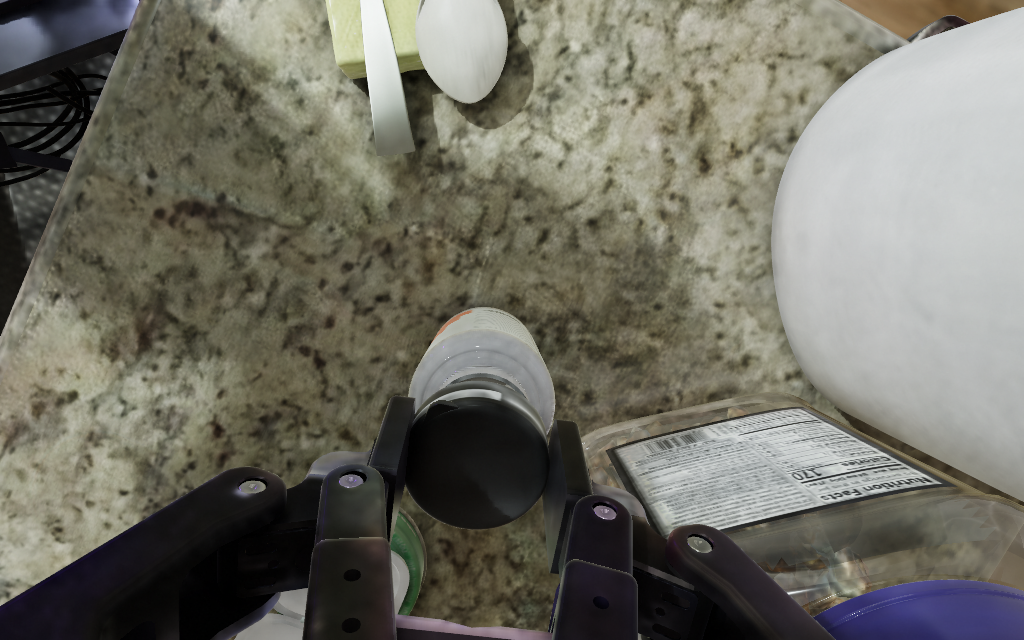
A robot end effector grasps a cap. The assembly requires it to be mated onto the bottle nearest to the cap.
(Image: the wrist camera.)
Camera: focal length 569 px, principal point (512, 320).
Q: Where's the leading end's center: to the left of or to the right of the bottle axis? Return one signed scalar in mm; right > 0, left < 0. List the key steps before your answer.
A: Leading end at (478, 442), bottle at (480, 425)
Gap along the axis ≈ 5.3 mm
Pushed straight on, it lands at (478, 436)
Its miss has a component of 1.9 px left
Scale that way ≈ 3.36 px/mm
Offset = 1.9 / 3.36 = 0.6 mm
=> -0.6
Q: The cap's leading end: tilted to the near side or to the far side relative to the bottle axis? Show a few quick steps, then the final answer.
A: If it were straight, the cap would be seen about 19° from end-on
It's seen about 32° from end-on
Its tail end leans 32 - 19 = 13° to the far side, so its leading end points to the near side
=> near side
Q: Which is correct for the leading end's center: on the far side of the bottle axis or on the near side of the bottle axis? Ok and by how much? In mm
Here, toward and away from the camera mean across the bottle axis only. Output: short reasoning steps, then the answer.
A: Leading end at (478, 442), bottle at (480, 425)
Gap along the axis ≈ 5.3 mm
Pushed straight on, it lands at (478, 436)
Its miss has a component of 11.4 px to the far side
Scale that way ≈ 3.25 px/mm
Offset = 11.4 / 3.25 = 3.5 mm
=> far side, 3.5 mm
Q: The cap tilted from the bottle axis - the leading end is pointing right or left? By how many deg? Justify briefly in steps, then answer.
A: Leading end at (478, 442)
10 mm back along its center line: (475, 462)
If it were straight, that would be at (477, 455)
The difference has a component of 1.0 px left
At about 3.68 px/mm, that's 1.0 / 3.68 = 0.3 mm
Its tail end leans asin(0.3 / 10) = 2° that way, so its leading end points right
=> right, 2°
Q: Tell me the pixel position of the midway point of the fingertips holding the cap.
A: (478, 439)
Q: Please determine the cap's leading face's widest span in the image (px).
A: 138 px
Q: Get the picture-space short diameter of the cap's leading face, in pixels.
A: 120 px
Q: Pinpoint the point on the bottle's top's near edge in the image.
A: (483, 372)
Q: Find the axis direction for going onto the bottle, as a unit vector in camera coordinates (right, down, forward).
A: [-0.04, -0.13, 0.99]
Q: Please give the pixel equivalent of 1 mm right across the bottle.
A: 3.4
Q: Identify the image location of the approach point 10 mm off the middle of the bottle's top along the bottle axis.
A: (480, 436)
